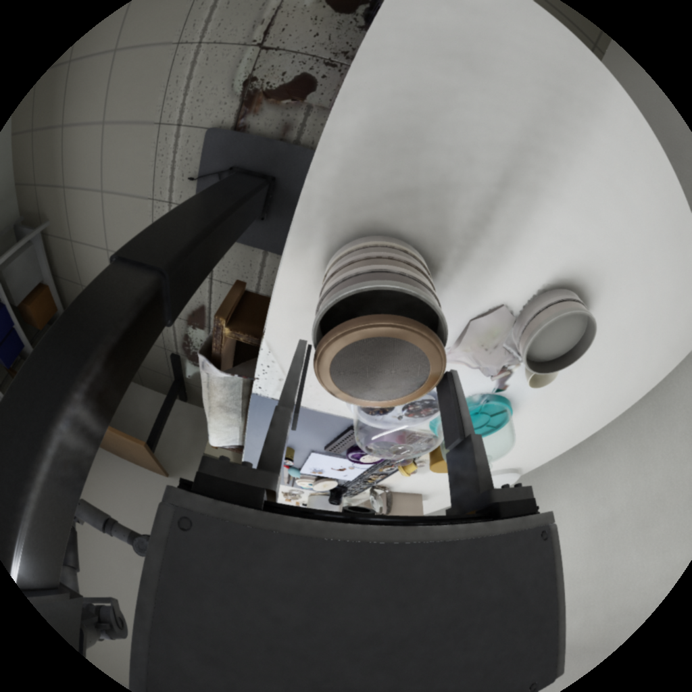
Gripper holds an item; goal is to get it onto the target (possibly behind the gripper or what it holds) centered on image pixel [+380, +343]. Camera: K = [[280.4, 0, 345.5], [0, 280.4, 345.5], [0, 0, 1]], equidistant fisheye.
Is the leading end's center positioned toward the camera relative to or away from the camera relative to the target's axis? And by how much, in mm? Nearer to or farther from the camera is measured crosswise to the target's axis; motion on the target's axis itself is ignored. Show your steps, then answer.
Leading end at (380, 365), target at (380, 343)
Gap along the axis ≈ 0.9 mm
Pushed straight on, it lands at (379, 364)
Its miss has a component of 21.1 px away from the camera
Scale that way ≈ 1.31 px/mm
Offset = 21.1 / 1.31 = 16.1 mm
=> Away, 16.1 mm
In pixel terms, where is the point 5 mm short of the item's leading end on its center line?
(380, 373)
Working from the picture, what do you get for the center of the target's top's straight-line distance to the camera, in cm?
14.0 cm
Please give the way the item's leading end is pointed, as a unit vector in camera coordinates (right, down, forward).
[0.05, -0.71, 0.70]
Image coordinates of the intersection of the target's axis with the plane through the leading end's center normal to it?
(380, 344)
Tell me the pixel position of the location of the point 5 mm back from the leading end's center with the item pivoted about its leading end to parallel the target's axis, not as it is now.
(380, 373)
